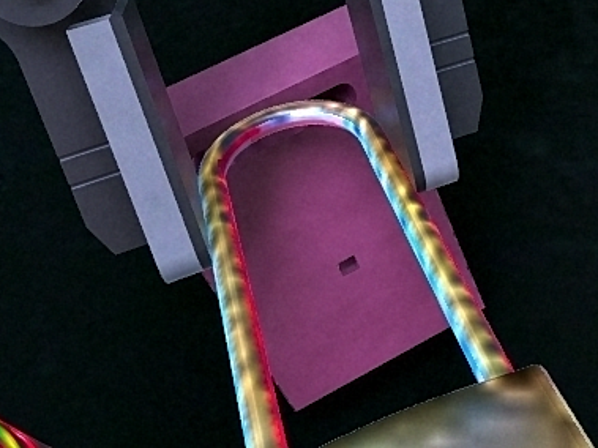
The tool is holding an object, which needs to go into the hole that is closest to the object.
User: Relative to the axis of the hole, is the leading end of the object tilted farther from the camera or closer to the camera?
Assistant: Closer
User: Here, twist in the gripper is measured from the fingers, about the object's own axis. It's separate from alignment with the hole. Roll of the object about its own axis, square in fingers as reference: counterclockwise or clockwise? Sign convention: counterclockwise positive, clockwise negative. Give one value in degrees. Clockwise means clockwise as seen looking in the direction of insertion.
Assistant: -2
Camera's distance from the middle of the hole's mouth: 15.4 cm
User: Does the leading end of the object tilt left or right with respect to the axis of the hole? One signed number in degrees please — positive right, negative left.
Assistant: 0
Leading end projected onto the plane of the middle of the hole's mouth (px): (270, 103)
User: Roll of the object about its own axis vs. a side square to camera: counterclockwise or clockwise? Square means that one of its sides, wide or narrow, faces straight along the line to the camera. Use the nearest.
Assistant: Clockwise
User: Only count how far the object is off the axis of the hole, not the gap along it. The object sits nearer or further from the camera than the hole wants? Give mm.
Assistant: Nearer, 5.4 mm.
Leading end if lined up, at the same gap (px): (280, 138)
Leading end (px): (274, 112)
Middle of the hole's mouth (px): (276, 128)
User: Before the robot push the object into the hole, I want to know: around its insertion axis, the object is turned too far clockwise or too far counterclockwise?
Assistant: Too far clockwise
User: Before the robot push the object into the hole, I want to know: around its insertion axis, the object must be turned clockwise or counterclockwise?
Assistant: Counterclockwise
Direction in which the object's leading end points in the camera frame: [-0.39, -0.46, 0.80]
